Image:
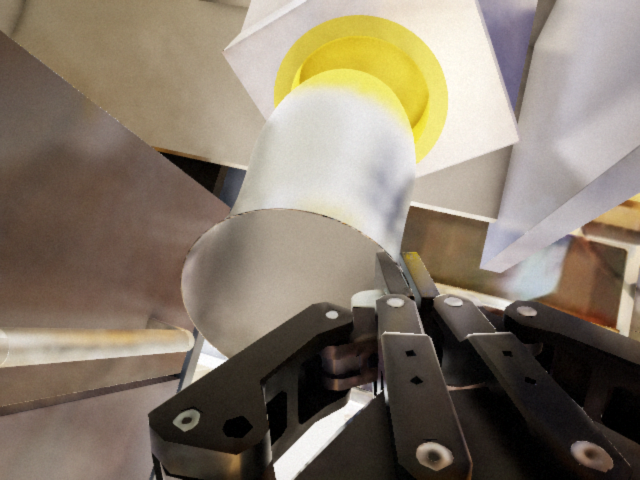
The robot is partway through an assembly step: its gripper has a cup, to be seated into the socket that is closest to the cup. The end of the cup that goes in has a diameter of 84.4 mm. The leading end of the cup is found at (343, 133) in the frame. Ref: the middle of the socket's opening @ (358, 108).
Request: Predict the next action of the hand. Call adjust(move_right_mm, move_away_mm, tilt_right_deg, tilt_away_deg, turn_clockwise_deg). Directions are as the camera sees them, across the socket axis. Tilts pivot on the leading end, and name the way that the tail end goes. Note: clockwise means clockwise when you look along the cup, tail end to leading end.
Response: adjust(4.4, -15.0, 0, 6, 0)
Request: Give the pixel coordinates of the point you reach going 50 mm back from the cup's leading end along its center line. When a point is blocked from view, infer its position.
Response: (334, 168)
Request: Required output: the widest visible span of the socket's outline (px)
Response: 140 px
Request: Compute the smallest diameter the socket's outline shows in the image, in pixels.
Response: 132 px
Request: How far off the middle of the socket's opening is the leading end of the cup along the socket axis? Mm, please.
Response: 6 mm
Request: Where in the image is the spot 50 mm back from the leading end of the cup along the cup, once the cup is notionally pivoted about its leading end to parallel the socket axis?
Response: (331, 177)
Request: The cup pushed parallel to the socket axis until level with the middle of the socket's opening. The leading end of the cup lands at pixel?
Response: (345, 128)
